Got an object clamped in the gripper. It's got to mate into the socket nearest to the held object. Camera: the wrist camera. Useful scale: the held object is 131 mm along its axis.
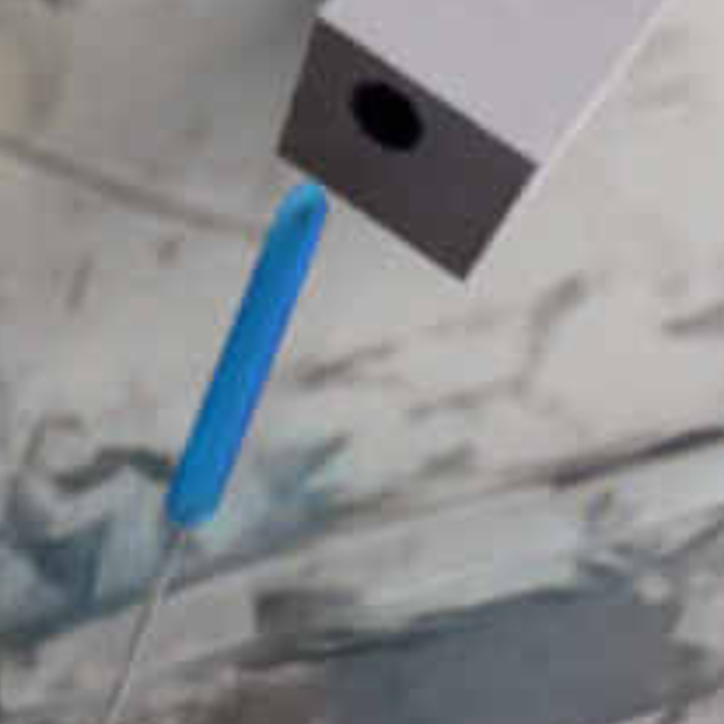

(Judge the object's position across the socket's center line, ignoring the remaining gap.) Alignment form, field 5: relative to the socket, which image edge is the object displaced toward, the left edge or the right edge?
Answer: Left edge

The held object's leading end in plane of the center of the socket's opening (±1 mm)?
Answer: no

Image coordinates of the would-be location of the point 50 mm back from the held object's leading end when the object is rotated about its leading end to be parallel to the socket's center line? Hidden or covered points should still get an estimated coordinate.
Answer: [54, 509]

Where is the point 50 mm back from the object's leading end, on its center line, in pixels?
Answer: [164, 572]

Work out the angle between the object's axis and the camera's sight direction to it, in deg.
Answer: 56 degrees

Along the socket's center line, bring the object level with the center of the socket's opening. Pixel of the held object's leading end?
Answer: [368, 118]

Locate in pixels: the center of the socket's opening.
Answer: [386, 116]

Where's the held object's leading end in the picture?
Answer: [312, 188]

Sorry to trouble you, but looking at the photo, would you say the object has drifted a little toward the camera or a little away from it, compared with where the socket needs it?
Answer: away
